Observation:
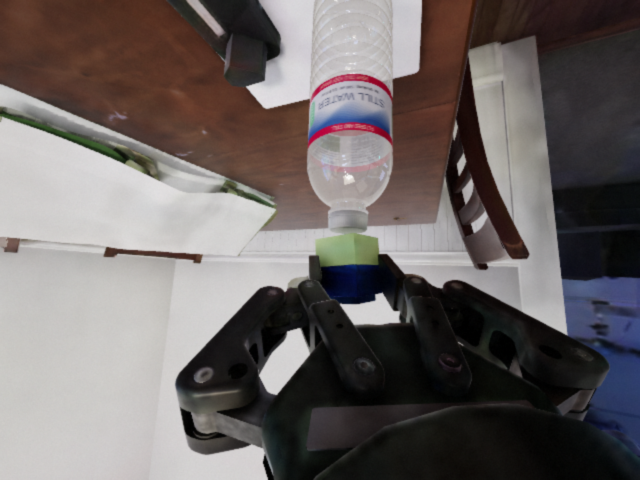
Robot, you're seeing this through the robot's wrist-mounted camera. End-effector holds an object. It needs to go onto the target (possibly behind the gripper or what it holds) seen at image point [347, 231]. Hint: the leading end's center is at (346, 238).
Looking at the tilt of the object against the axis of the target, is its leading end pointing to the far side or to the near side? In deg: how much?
0°
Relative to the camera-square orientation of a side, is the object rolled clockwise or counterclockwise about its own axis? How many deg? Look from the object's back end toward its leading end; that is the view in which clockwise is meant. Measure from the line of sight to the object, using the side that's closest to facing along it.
counterclockwise, 34°
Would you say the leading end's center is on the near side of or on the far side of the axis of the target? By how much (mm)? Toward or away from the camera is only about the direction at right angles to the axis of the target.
Hard to tell from this view: probably between 12.0 mm to the near side and 5.0 mm to the far side. I'd look again from closer, or from another side.
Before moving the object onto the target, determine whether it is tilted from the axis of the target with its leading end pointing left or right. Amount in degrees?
left, 4°
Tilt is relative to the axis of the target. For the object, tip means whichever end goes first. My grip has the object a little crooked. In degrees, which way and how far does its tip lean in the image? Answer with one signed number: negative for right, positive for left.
4°
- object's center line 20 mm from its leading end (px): (348, 267)
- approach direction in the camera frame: [0.04, -0.99, 0.15]
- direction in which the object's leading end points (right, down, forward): [-0.04, -0.99, 0.15]
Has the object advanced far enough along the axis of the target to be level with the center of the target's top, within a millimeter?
no
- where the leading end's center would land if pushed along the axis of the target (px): (347, 229)
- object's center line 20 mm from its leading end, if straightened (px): (346, 267)
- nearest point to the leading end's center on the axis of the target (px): (347, 239)
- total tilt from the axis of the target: 4°
